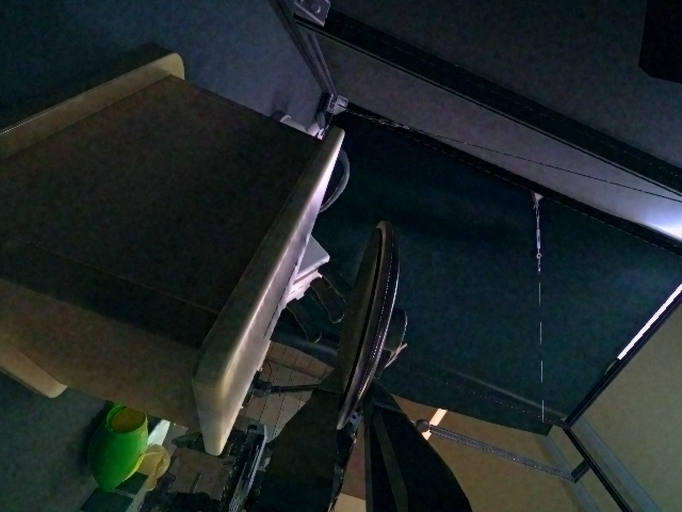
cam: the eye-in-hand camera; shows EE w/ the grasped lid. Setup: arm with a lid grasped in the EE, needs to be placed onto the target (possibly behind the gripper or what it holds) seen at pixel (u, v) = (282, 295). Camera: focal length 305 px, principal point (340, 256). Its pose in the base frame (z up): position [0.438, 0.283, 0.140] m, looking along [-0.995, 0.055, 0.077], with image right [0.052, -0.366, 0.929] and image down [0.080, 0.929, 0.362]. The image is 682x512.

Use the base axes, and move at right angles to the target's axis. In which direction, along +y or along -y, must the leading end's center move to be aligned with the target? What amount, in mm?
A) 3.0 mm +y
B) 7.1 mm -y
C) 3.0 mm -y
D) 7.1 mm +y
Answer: A

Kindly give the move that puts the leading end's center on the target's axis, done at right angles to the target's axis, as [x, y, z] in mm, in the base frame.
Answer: [1.9, 3.0, 0.0]

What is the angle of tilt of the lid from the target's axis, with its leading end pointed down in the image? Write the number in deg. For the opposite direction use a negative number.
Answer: 6

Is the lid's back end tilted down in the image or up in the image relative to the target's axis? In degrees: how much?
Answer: up, 6 degrees

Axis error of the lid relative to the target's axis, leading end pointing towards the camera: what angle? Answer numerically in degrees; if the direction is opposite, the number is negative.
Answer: -5

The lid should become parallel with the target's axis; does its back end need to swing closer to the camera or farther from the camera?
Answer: farther

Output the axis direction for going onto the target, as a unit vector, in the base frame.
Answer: [0.00, 0.00, -1.00]
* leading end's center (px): (352, 315)
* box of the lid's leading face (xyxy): [329, 227, 379, 415]
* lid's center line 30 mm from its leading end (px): (400, 328)
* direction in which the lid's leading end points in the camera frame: [-0.97, -0.26, -0.01]
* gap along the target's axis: 43.9 mm
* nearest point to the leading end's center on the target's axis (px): (351, 321)
